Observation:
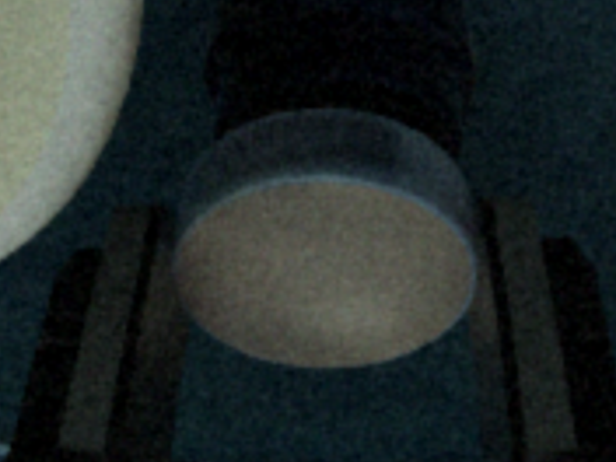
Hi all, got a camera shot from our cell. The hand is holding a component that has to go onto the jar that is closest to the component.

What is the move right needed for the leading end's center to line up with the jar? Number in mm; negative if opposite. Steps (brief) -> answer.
Leading end at x=325, y=217, jar at x=338, y=149
Gap along the axis ≈ 11.4 mm
Pushed straight on, it lands at x=327, y=149
Its miss has a component of 10.7 px left
Scale that way ≈ 6.9 px/mm
Offset = 10.7 / 6.9 = 1.6 mm
Answer: 1.6

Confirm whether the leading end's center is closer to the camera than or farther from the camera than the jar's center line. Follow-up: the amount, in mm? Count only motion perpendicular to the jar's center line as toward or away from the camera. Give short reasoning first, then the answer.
Leading end at x=325, y=217, jar at x=338, y=149
Gap along the axis ≈ 11.4 mm
Pushed straight on, it lands at x=327, y=149
Its miss has a component of 0.3 px farther from the camera
Scale that way ≈ 3.9 px/mm
Offset = 0.3 / 3.9 = 0.1 mm
Answer: Farther, 0.1 mm

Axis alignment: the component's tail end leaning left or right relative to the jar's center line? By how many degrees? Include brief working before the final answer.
Leading end at x=325, y=217
10 mm back along its center line: x=324, y=274
If it were straight, that would be at x=323, y=283
The difference has a component of 0.9 px right
At about 7.61 px/mm, that's 0.9 / 7.61 = 0.1 mm
Its tail end leans asin(0.1 / 10) = 1° that way, so its leading end points left
Answer: Right, 1 deg

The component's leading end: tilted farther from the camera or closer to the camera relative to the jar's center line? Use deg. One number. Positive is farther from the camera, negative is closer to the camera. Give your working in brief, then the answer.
Leading end at x=325, y=217
10 mm back along its center line: x=324, y=274
If it were straight, that would be at x=323, y=283
The difference has a component of 7.2 px closer to the camera
At about 3.35 px/mm, that's 7.2 / 3.35 = 2.1 mm
Its tail end leans asin(2.1 / 10) = 12° that way, so its leading end points farther from the camera
Answer: 12
